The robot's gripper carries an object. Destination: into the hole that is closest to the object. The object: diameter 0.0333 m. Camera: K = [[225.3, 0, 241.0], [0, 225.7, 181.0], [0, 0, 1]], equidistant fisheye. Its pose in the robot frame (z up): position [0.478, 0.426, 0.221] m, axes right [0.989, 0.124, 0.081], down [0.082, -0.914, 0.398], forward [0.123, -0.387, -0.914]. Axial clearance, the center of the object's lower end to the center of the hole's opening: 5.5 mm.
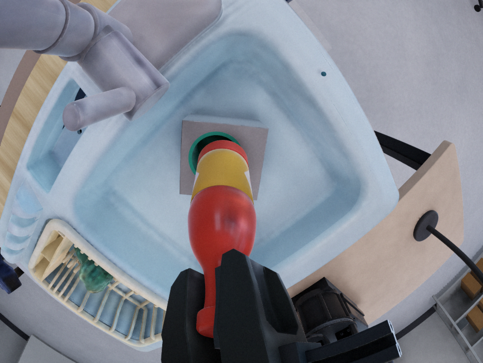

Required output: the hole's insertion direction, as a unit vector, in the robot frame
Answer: [0.00, 0.00, -1.00]

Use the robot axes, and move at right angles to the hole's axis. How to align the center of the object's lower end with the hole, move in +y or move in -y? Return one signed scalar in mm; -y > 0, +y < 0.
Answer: +0.7

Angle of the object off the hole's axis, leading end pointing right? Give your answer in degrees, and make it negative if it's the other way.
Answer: 0

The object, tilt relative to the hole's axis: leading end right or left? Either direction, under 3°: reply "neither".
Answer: neither

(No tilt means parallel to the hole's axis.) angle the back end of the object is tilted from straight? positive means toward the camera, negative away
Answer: -13°

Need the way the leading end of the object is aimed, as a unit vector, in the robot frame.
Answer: [-0.01, 0.23, -0.97]

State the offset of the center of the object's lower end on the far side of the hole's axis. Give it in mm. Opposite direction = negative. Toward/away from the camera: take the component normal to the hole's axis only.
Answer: -0.4

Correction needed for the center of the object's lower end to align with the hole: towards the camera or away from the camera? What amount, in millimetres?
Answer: Away, 0.4 mm

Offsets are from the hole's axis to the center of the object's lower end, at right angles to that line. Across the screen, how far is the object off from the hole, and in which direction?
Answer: 4.7 mm to the right

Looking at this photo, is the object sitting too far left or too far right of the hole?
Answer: It's sitting too far right.
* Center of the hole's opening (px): (216, 159)
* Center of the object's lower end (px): (222, 161)
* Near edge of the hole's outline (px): (216, 135)
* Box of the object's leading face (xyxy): [198, 139, 247, 180]
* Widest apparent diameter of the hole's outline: 48 px
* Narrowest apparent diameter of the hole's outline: 46 px
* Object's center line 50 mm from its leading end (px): (222, 214)
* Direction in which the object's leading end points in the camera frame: [-0.06, -0.60, 0.80]
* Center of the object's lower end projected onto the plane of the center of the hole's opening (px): (222, 158)
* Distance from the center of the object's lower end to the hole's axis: 4.7 mm
